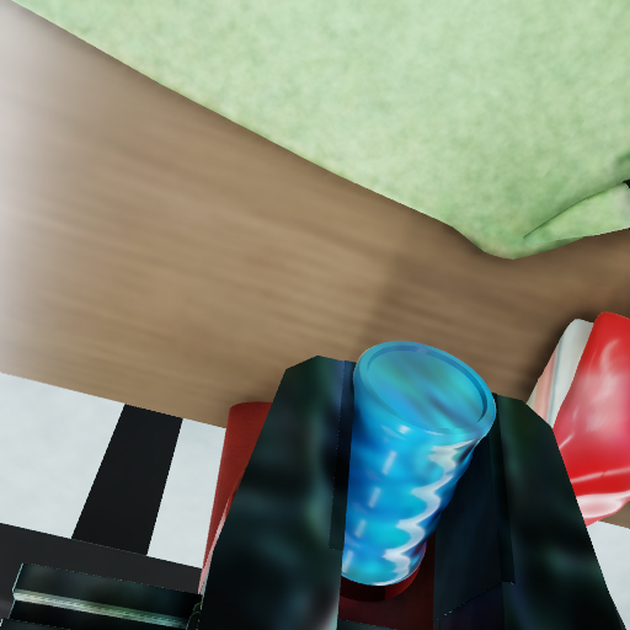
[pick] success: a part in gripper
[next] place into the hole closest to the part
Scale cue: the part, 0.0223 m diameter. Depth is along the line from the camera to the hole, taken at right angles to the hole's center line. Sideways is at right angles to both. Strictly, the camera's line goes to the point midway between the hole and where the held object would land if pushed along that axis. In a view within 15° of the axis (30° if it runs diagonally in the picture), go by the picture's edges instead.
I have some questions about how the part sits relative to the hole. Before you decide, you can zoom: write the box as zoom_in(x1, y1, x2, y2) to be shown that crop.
zoom_in(150, 270, 510, 630)
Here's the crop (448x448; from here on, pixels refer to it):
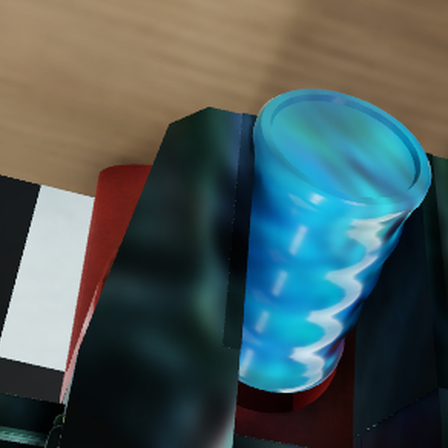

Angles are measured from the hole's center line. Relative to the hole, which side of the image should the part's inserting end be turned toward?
Left

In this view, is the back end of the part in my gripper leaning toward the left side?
Yes

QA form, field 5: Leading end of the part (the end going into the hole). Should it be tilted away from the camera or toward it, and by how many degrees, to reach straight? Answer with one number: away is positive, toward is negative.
9°

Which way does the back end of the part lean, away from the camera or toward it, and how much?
Away from the camera, 9 degrees.

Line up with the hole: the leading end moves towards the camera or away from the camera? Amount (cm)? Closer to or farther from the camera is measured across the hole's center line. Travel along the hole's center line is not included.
0.19 cm away

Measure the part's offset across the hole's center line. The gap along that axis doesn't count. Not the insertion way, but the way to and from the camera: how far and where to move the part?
1.9 mm farther from the camera

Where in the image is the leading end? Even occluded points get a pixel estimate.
(265, 326)

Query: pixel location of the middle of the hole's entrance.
(260, 329)

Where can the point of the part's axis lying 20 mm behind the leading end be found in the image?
(307, 229)

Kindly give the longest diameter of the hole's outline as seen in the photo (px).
173

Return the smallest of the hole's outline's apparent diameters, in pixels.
144

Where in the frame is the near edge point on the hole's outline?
(217, 393)

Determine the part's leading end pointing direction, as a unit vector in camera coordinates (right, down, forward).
[-0.24, 0.81, 0.54]

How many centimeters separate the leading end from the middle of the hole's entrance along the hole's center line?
0.44 cm

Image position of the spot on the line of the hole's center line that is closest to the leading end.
(269, 315)

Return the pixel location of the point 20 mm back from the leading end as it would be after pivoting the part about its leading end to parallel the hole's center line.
(314, 253)

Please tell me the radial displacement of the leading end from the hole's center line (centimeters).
0.20
